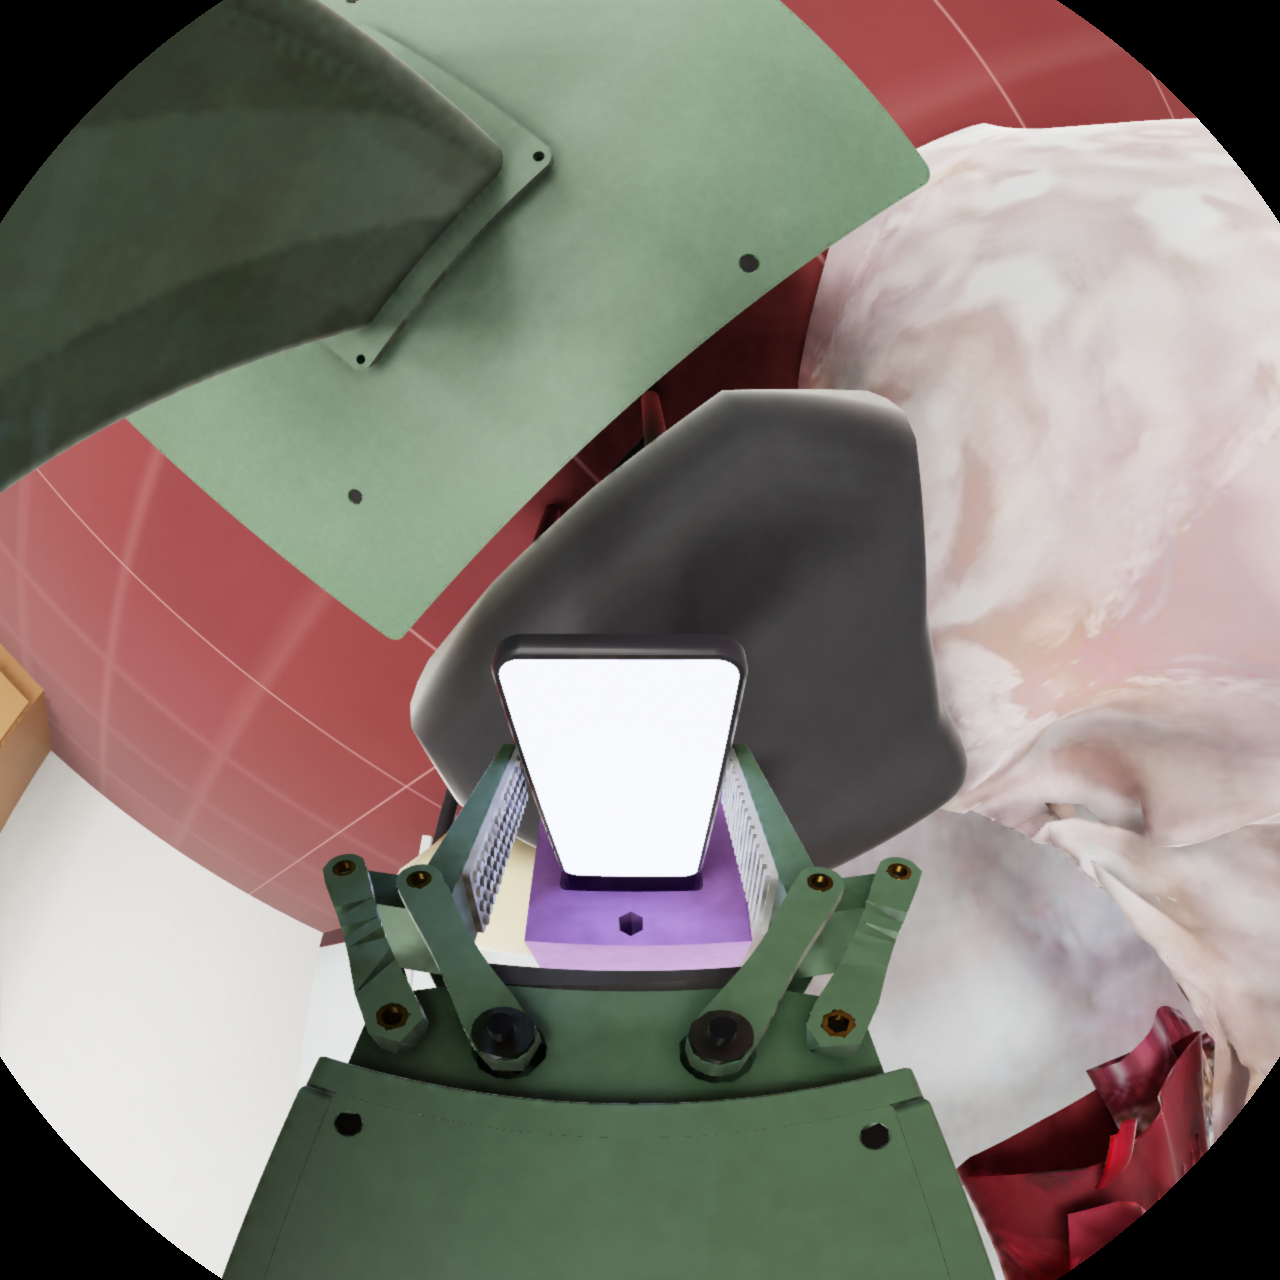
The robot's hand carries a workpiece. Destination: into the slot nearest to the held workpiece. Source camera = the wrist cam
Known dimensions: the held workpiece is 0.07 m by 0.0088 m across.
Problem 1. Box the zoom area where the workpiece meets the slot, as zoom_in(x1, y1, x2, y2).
zoom_in(330, 470, 890, 1030)
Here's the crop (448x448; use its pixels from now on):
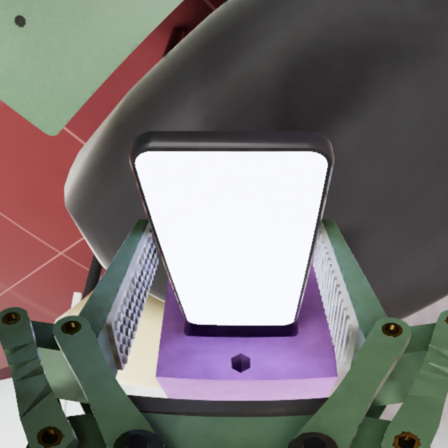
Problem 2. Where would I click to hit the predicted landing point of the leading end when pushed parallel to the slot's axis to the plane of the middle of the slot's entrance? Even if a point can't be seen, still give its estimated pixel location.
(241,328)
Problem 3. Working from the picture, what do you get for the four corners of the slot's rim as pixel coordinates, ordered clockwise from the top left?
(185,317), (297,318), (298,336), (183,335)
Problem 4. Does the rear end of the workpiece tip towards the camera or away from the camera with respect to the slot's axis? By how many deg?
towards, 6 degrees
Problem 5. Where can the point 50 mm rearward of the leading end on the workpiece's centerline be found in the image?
(238,288)
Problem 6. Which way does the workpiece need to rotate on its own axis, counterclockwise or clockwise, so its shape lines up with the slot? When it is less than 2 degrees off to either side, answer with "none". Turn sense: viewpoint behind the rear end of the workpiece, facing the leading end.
none
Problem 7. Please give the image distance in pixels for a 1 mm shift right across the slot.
1.5
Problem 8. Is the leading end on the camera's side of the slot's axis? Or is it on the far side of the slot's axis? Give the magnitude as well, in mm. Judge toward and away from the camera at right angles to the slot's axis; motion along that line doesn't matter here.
camera's side, 0.2 mm
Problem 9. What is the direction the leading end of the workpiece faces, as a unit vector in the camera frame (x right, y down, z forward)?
[0.01, 0.72, 0.70]
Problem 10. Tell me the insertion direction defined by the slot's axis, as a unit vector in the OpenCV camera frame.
[0.01, 0.79, 0.62]
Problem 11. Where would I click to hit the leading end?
(240,320)
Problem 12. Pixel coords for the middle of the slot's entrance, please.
(241,328)
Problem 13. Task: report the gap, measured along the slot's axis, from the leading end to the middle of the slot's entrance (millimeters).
11.4 mm
